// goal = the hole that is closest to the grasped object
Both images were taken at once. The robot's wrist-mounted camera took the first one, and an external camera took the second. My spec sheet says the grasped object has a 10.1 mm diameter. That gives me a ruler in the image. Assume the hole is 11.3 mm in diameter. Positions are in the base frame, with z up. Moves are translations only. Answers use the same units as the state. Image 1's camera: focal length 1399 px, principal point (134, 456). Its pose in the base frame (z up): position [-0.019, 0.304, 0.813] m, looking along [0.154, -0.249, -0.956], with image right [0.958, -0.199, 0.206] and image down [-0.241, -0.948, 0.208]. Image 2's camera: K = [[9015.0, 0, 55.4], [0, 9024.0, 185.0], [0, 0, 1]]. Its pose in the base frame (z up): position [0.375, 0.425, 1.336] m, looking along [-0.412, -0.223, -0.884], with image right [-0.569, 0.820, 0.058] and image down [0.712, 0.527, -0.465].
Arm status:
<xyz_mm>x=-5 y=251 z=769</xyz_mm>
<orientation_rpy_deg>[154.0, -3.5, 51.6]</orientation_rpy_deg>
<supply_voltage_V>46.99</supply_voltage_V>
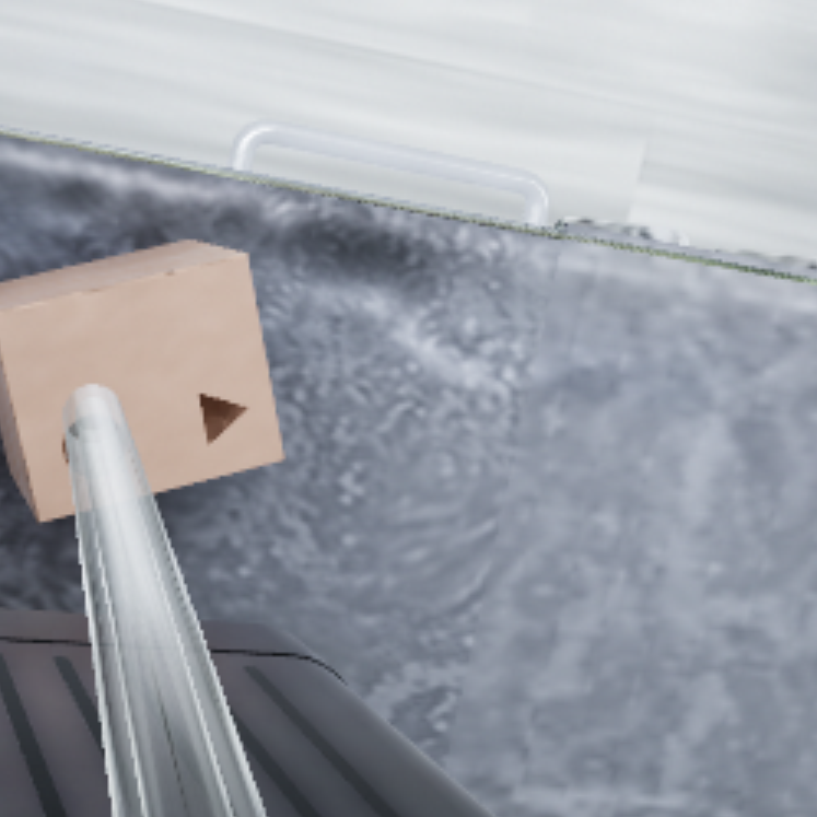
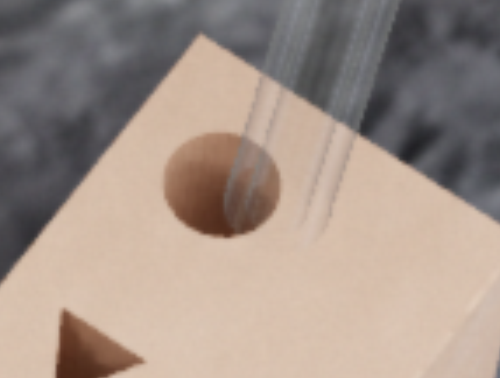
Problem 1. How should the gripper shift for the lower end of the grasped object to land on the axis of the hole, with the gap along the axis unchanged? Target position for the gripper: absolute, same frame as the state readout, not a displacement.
x=-5 y=245 z=769
